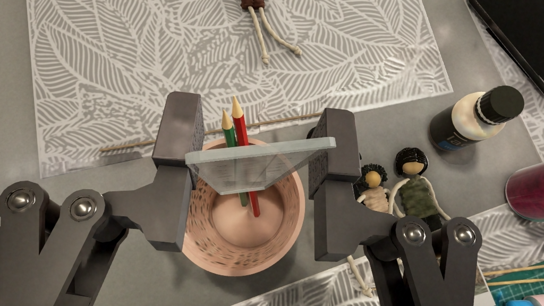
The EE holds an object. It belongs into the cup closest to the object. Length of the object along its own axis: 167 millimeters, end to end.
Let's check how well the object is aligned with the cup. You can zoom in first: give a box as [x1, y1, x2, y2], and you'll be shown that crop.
[100, 10, 370, 280]
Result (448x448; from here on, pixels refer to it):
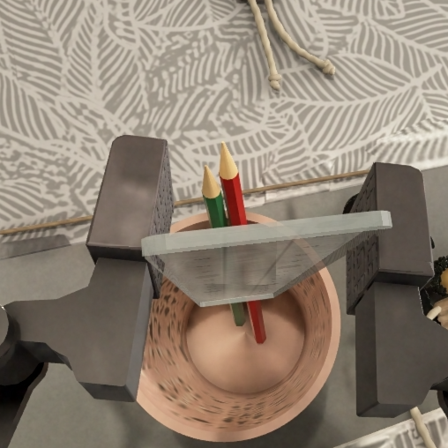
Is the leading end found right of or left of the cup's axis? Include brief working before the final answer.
Leading end at (237, 300), cup at (226, 321)
Gap along the axis ≈ 2.1 mm
Pushed straight in, it lands at (237, 300)
Its miss has a component of 10.9 px right
Scale that way ≈ 2.46 px/mm
Offset = 10.9 / 2.46 = 4.4 mm
So: right
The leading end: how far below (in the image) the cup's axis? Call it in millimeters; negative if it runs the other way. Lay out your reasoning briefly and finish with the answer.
Leading end at (237, 300), cup at (226, 321)
Gap along the axis ≈ 2.1 mm
Pushed straight in, it lands at (237, 300)
Its miss has a component of 20.3 px up in the image
Scale that way ≈ 2.47 px/mm
Offset = 20.3 / 2.47 = 8.2 mm
So: -8.2
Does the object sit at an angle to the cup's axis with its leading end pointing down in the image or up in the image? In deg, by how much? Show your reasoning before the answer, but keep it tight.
Leading end at (237, 300)
50 mm back along its center line: (240, 292)
If it were straight, that would be at (223, 285)
The difference has a component of 7.2 px down in the image
At about 3.14 px/mm, that's 7.2 / 3.14 = 2.3 mm
Its rear end leans asin(2.3 / 50) = 3° that way, so its leading end points up in the image
So: 3 degrees up
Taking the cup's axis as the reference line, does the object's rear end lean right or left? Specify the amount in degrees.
6 degrees right
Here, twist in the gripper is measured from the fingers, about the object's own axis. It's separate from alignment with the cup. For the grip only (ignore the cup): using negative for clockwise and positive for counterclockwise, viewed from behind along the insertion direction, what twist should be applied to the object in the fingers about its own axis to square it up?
-12°
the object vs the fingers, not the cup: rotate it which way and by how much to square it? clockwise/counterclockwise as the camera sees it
clockwise, 12°
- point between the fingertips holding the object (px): (265, 198)
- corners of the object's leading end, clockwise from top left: (201, 302), (271, 293), (272, 298), (201, 307)
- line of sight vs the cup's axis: 7 degrees
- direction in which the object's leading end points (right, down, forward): [-0.11, 0.16, 0.98]
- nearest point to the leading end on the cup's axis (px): (225, 320)
